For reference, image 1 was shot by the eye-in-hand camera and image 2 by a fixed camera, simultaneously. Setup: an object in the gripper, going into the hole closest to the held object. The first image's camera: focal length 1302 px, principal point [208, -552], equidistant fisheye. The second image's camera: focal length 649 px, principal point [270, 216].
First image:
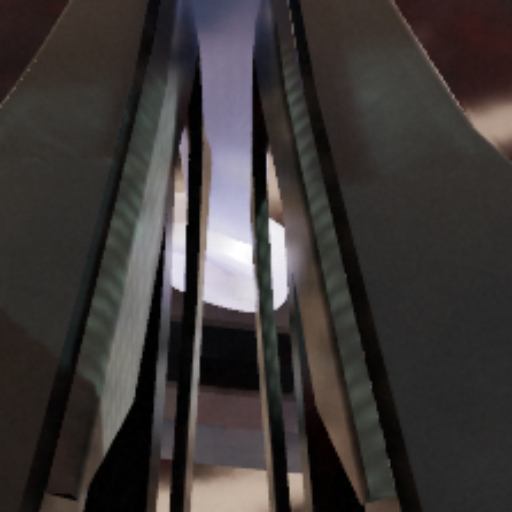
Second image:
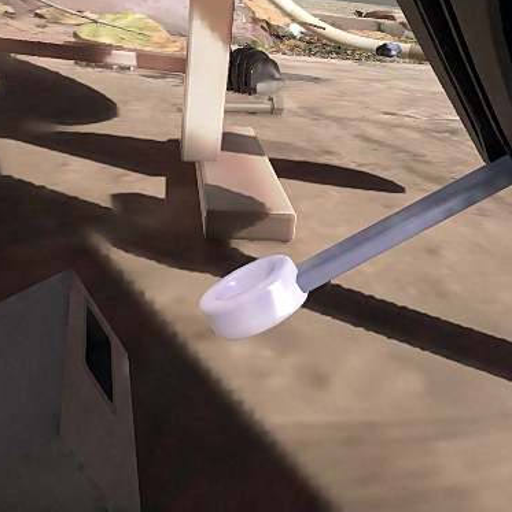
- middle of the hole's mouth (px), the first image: [223, 357]
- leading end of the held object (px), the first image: [222, 280]
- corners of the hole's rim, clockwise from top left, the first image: [152, 318], [303, 335], [296, 395], [141, 377]
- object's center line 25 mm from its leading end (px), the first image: [216, 200]
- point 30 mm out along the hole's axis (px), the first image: [220, 279]
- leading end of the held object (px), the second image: [206, 321]
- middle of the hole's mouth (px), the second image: [99, 351]
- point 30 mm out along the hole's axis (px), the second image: [263, 268]
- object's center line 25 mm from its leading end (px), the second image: [336, 252]
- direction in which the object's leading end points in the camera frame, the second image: [-0.88, 0.46, -0.07]
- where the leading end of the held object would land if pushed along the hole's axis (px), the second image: [112, 369]
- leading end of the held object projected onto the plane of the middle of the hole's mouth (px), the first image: [223, 325]

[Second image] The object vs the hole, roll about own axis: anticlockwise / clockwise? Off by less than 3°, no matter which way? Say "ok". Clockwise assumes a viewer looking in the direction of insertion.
clockwise

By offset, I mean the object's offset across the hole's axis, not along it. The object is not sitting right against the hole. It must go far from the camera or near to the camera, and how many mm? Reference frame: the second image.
Near to the camera, by 2.7 mm.

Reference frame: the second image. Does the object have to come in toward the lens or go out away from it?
in

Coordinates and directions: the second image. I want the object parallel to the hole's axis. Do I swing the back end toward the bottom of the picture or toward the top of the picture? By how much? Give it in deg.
0.9° down

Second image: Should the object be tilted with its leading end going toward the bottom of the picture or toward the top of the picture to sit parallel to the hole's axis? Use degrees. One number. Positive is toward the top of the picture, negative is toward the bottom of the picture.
0.9
